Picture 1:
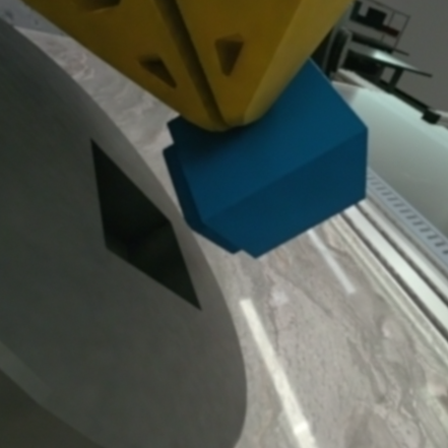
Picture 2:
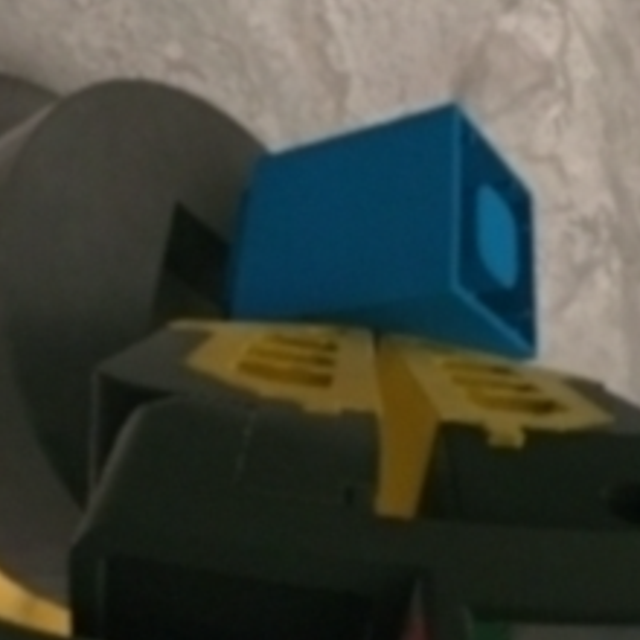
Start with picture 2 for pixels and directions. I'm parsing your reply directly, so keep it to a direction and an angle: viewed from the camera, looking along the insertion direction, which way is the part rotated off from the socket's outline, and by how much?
counterclockwise 9°
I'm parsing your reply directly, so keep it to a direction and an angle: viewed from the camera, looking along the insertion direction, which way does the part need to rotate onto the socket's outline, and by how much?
clockwise 9°
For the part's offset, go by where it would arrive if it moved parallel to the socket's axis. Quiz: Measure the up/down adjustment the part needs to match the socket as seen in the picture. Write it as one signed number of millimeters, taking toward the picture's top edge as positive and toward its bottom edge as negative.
-5.0 mm
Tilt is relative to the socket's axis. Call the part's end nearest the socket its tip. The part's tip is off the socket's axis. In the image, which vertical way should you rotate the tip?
Down
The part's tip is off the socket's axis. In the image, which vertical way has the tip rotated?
Up
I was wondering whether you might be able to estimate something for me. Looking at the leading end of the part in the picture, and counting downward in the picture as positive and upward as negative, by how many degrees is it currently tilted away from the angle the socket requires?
-10°
